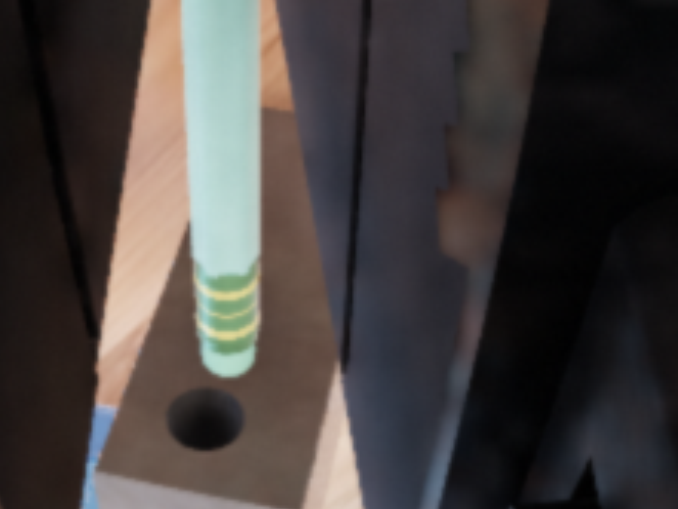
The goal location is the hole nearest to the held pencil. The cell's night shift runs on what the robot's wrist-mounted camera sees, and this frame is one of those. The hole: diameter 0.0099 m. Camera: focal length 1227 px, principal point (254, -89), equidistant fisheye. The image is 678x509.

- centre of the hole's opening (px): (205, 418)
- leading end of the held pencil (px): (228, 360)
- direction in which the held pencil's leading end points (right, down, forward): [0.00, 0.86, 0.51]
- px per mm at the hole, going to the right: 8.0
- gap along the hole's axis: 9 mm
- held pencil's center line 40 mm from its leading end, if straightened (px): (225, 115)
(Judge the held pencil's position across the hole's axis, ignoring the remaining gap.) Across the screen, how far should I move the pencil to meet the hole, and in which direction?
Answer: 3 mm to the left
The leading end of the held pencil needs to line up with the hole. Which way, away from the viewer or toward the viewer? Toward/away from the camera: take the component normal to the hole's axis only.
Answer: toward
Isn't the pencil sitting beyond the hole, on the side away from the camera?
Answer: Yes
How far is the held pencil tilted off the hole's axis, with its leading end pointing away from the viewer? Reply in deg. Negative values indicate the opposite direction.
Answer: -1
